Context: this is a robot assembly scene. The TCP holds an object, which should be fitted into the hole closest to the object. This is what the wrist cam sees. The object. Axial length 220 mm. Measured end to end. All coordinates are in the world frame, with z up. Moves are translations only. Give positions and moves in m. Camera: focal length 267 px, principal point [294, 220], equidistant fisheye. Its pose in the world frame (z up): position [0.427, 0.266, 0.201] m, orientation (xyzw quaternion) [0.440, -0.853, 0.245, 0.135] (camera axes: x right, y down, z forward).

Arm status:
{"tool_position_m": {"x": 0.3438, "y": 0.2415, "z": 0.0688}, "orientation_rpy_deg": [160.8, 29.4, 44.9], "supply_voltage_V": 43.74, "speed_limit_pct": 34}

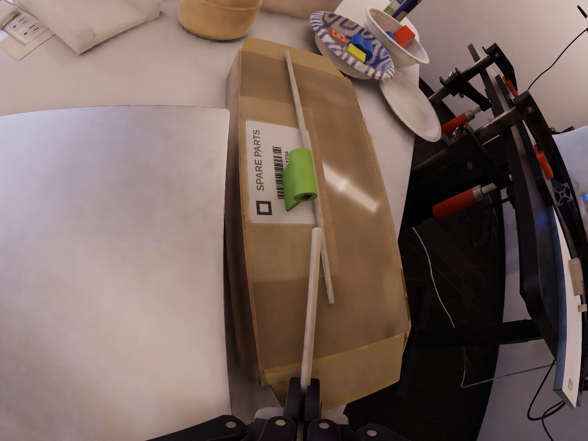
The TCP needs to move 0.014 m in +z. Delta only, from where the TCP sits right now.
{"x": 0.0000, "y": 0.0000, "z": 0.0140}
